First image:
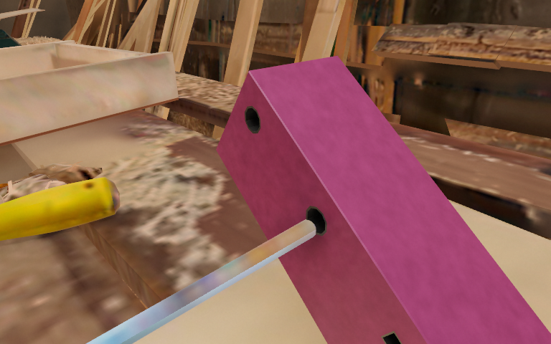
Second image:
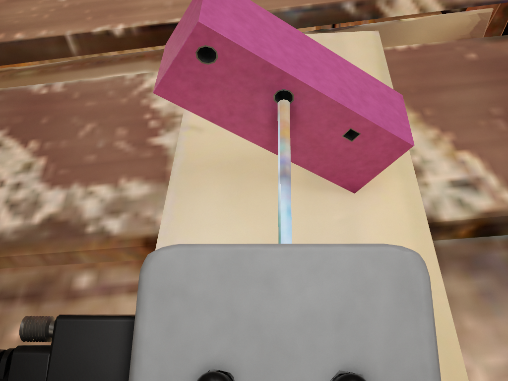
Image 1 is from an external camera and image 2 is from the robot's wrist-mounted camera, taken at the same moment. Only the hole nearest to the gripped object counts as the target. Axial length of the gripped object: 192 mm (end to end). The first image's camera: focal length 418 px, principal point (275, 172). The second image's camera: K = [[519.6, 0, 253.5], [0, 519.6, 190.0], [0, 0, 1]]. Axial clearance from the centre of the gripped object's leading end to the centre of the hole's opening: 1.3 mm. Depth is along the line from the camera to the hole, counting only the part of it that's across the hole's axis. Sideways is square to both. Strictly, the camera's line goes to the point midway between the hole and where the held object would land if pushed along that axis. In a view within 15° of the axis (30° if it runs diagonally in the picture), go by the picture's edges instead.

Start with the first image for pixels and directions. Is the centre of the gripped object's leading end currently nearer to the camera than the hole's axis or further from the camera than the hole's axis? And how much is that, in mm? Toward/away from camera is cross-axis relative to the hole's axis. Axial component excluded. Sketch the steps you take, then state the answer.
The first image: leading end at (313, 226), hole at (316, 220)
The second image: leading end at (283, 101), hole at (283, 97)
Let g be the gap along the axis, d the offset away from the first image's camera, and s the offset downward in the first image
s ≈ 1.2 mm
In the first image it looks 1.7 mm out along the axis: 0.81 g + 0.58 d = 1.7
In the second image it looks -0.1 mm across the axis (right is positive): -0.74 d + 0.67 s = -0.1
Solving: g = 1.2 mm, d = 1.2 mm
=> Further, 1.2 mm
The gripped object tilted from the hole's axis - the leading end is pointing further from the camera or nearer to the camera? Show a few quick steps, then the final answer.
Leading end at (313, 226)
50 mm back along its center line: (184, 300)
If it were straight, that would be at (181, 286)
The difference has a component of 3.1 px further from the camera
At about 0.99 px/mm, that's 3.1 / 0.99 = 3.1 mm
Its back end leans asin(3.1 / 50) = 4° that way, so its leading end points nearer to the camera
=> Nearer
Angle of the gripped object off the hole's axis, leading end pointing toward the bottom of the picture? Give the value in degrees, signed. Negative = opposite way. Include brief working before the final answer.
Leading end at (313, 226)
50 mm back along its center line: (184, 300)
If it were straight, that would be at (181, 286)
The difference has a component of 14.3 px toward the bottom of the picture
At about 3.56 px/mm, that's 14.3 / 3.56 = 4.0 mm
Its back end leans asin(4.0 / 50) = 5° that way, so its leading end points toward the top of the picture
=> -5
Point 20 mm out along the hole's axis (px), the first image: (269, 241)
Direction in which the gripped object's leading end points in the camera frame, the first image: [0.79, -0.36, 0.50]
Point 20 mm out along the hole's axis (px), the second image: (283, 123)
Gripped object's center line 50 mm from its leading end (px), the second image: (284, 178)
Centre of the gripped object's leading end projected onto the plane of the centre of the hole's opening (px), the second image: (283, 100)
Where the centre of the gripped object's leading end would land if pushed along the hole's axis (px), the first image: (315, 224)
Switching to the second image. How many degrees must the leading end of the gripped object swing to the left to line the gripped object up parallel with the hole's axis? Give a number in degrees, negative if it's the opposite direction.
0
